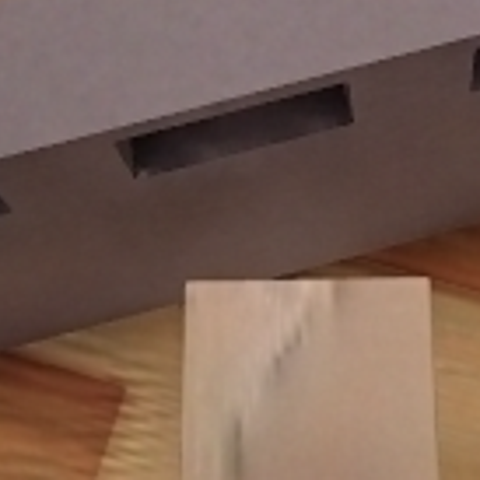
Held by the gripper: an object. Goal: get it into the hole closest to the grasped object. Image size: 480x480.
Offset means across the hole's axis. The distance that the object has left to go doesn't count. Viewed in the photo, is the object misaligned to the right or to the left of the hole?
Right
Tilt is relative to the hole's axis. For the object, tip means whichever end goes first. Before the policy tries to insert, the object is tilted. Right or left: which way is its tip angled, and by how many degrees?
Right, 13 degrees
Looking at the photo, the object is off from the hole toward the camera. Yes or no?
Yes
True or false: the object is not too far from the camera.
True
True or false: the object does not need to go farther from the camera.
False
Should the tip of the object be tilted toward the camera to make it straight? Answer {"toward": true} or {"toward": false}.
{"toward": false}
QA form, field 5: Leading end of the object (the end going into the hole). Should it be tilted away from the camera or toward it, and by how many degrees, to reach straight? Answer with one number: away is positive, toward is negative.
4°
